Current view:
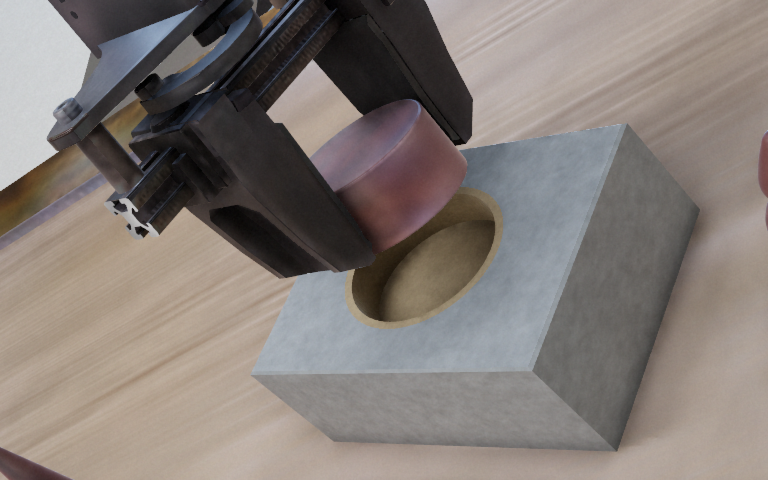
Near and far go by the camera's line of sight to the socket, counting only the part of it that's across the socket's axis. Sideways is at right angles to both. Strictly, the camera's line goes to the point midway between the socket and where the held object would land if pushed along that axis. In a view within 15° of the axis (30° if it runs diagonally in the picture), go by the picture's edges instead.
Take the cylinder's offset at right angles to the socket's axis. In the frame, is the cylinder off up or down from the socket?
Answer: up
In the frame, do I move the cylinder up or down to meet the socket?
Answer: down
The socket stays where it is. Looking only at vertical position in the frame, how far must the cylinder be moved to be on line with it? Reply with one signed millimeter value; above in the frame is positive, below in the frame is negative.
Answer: -4.5 mm
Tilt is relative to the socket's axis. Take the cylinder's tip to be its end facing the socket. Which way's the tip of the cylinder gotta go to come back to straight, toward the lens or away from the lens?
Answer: Away
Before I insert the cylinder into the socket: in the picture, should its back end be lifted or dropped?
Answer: Dropped
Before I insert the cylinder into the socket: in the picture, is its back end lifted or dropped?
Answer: Lifted
